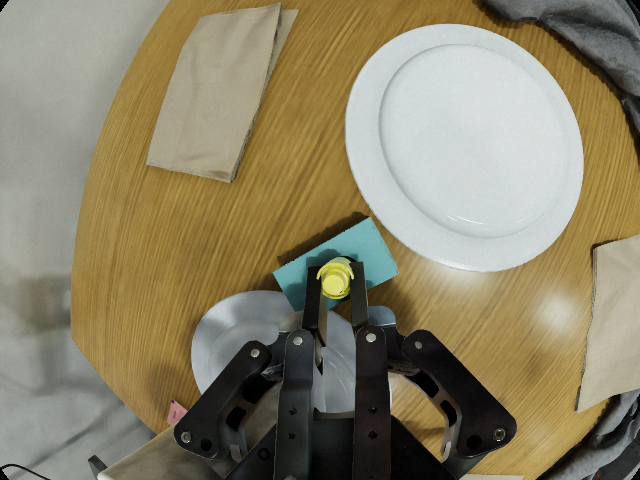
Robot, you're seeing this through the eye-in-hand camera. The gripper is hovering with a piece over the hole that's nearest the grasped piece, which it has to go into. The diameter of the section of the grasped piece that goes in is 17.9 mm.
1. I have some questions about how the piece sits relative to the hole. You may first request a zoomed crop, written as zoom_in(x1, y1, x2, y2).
zoom_in(300, 220, 400, 320)
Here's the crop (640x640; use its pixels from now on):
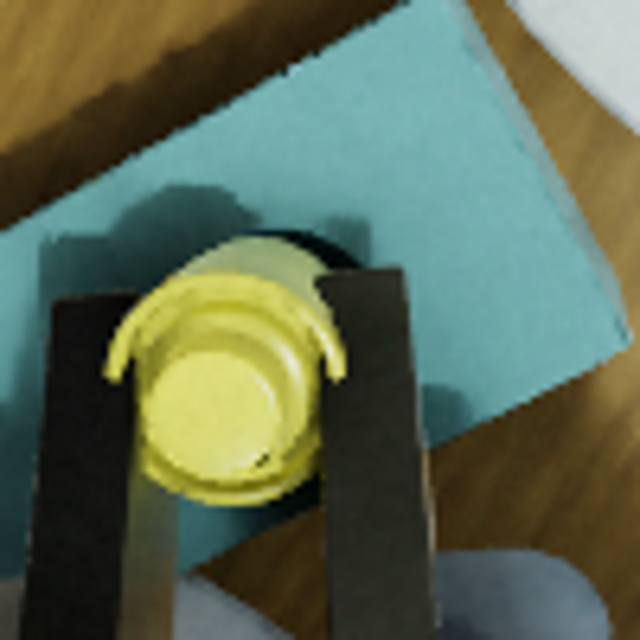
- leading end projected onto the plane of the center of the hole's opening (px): (264, 316)
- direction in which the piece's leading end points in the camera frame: [0.20, -0.14, 0.97]
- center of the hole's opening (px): (282, 333)
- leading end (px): (259, 322)

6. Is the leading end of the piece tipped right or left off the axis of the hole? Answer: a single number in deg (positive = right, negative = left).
-2
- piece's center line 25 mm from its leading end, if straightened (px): (204, 391)

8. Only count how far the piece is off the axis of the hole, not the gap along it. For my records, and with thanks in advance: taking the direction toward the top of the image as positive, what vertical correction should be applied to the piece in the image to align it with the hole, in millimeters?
-1.5 mm

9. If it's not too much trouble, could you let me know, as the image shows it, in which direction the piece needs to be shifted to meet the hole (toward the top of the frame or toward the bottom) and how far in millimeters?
Toward the bottom of the frame, 1.5 mm

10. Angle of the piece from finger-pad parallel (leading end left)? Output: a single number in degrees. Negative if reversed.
-4
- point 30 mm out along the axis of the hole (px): (220, 420)
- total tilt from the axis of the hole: 3°
